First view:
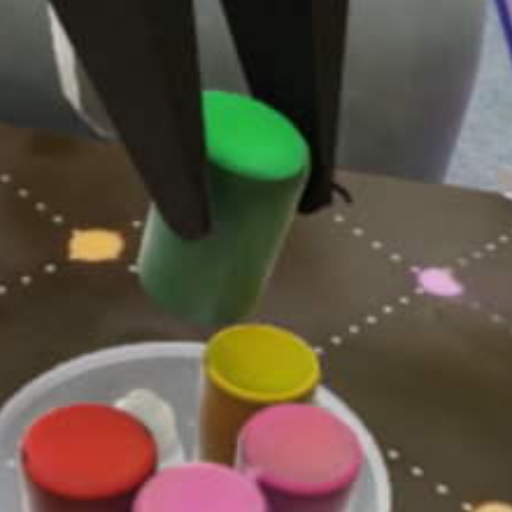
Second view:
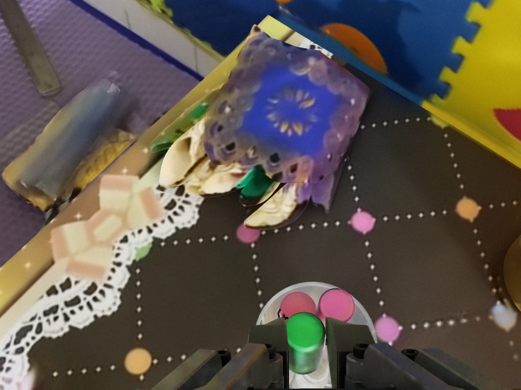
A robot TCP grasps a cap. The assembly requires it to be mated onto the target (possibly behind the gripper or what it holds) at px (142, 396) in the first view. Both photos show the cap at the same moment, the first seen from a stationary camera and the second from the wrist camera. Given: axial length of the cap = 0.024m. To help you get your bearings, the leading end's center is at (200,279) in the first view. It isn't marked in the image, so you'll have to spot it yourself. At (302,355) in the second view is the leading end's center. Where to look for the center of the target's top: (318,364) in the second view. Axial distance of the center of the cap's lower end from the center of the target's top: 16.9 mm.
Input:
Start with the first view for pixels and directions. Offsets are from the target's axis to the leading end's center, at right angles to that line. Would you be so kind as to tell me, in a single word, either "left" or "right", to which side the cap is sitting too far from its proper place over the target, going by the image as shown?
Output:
right
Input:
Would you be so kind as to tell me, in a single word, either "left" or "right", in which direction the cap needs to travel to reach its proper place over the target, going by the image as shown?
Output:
left
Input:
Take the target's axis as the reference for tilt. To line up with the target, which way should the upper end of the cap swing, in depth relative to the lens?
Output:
Away from the lens
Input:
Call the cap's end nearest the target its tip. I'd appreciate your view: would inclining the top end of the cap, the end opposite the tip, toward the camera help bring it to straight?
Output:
No
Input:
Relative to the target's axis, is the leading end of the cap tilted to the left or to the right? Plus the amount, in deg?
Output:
left, 10°
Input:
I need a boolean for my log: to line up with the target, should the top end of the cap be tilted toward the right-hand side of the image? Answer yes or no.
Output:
no
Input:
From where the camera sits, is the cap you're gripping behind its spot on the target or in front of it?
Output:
Behind
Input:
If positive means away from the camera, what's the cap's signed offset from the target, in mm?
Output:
+5 mm
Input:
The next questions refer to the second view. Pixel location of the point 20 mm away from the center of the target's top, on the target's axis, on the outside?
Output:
(324,354)
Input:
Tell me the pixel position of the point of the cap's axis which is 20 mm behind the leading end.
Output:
(304,333)
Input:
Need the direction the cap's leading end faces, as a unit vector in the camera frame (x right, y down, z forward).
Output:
[0.03, 0.64, 0.77]
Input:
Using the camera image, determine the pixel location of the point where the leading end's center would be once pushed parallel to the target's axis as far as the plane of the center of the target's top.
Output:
(298,363)
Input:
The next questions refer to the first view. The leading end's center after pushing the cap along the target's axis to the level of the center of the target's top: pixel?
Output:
(194,375)
